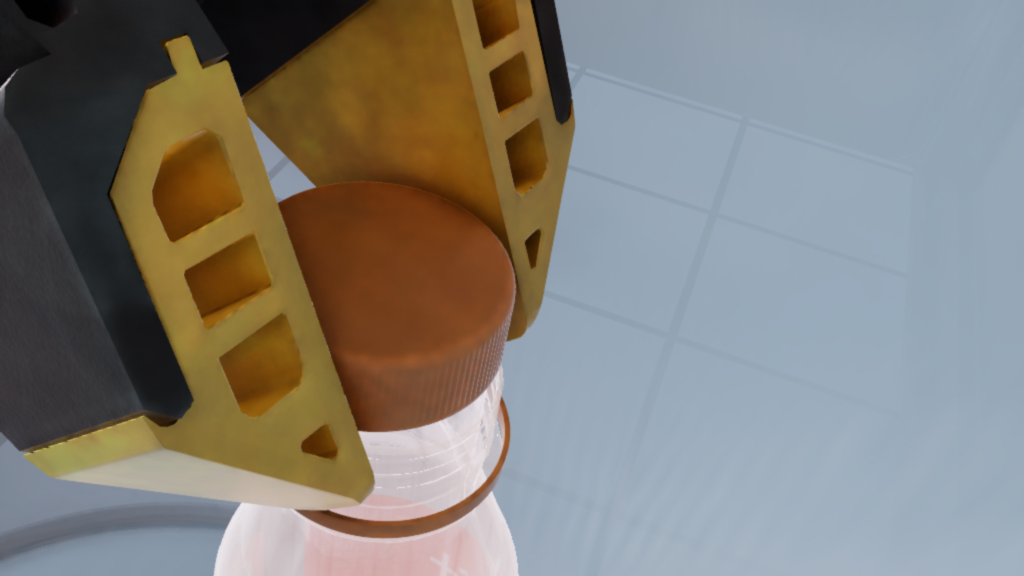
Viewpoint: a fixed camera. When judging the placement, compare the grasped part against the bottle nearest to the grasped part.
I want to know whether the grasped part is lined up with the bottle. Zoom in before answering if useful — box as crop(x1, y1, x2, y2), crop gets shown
crop(110, 106, 580, 576)
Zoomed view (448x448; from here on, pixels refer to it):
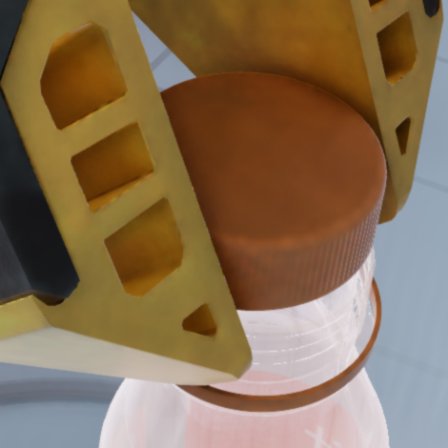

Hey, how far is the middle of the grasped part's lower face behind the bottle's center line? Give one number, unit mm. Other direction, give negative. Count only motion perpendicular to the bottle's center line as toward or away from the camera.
4.2

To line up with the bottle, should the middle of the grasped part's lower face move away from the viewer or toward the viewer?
toward

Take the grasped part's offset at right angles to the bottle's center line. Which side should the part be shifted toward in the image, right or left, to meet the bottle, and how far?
Right, 3.2 mm

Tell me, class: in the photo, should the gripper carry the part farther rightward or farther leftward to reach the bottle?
It should carry it farther rightward.

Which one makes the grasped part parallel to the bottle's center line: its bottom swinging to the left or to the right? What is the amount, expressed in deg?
right, 1.2°

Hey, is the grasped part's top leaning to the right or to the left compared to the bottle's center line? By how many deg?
right, 1.2°
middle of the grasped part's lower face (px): (250, 211)
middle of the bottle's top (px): (267, 246)
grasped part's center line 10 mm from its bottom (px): (255, 165)
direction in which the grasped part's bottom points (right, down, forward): [-0.17, 0.73, 0.66]
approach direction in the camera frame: [-0.15, 0.74, 0.65]
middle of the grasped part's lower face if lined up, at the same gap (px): (268, 231)
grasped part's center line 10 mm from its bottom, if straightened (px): (253, 164)
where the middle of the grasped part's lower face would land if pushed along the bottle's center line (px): (248, 226)
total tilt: 1.5°
